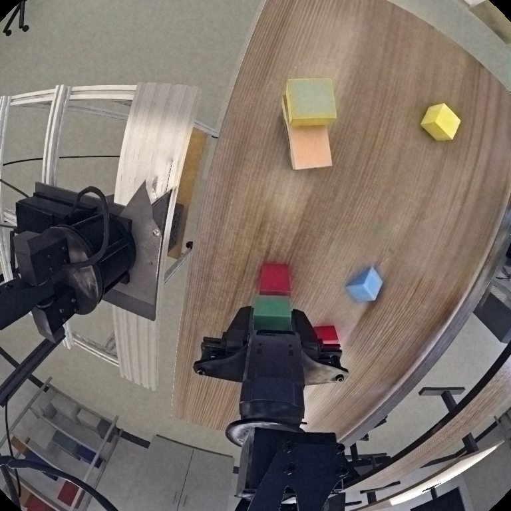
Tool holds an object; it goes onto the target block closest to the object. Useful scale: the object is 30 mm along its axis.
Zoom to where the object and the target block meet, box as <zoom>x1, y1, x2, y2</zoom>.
<zoom>220, 250, 320, 350</zoom>
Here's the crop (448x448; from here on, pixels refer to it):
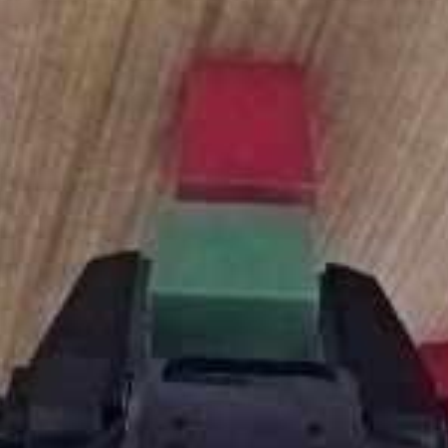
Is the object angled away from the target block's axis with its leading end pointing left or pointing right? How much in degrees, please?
left, 1 deg
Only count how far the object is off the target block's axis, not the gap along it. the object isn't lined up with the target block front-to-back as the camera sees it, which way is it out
forward, toward the camera
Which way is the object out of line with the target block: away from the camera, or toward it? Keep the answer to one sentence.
It is out of line toward the camera.
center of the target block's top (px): [243, 241]
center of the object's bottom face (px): [232, 263]
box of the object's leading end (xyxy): [158, 198, 311, 323]
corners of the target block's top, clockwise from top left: [174, 177], [318, 183], [307, 300], [171, 293]
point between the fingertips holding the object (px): [231, 304]
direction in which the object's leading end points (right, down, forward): [0.07, -0.37, 0.92]
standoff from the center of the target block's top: 10.9 mm
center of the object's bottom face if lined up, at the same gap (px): [242, 270]
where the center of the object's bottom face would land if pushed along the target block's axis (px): [233, 233]
